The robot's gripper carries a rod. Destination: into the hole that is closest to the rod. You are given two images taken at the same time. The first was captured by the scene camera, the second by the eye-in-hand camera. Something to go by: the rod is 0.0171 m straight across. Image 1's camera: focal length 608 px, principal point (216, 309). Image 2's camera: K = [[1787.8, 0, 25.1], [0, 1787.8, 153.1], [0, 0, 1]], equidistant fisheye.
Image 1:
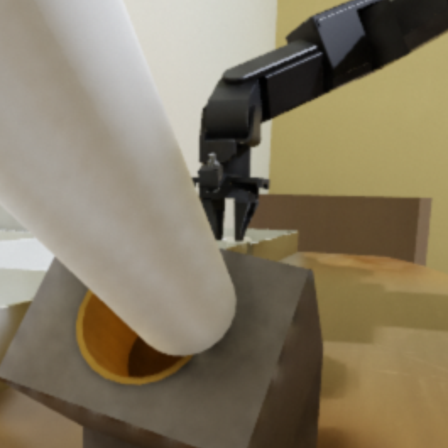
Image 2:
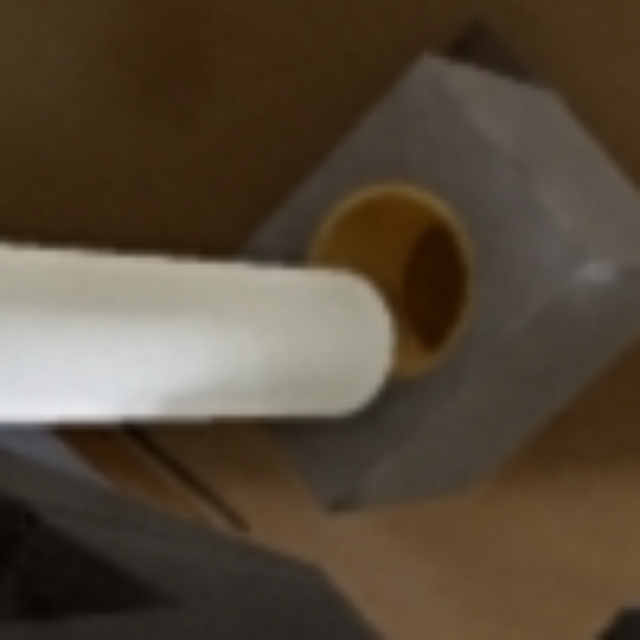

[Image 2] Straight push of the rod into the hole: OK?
Not yet. Swing the rod's tail end 6° towards the camera, pivoting on its leading end. Move the rod 8 mm up in the image and 4 mm towards the camera. Then push it straight in.
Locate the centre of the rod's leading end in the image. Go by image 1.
(183, 304)
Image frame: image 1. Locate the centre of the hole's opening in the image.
(141, 317)
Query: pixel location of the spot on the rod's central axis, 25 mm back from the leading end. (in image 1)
(141, 241)
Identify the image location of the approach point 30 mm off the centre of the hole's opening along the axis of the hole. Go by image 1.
(68, 228)
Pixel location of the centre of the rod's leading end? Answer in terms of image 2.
(335, 342)
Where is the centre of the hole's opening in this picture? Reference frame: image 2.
(388, 282)
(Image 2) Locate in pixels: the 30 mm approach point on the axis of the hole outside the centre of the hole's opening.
(254, 272)
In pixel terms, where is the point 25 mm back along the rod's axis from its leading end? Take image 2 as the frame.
(200, 339)
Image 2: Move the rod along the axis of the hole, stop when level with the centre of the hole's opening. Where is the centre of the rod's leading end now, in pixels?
(355, 343)
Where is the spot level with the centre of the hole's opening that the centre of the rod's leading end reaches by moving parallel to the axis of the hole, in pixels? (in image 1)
(190, 315)
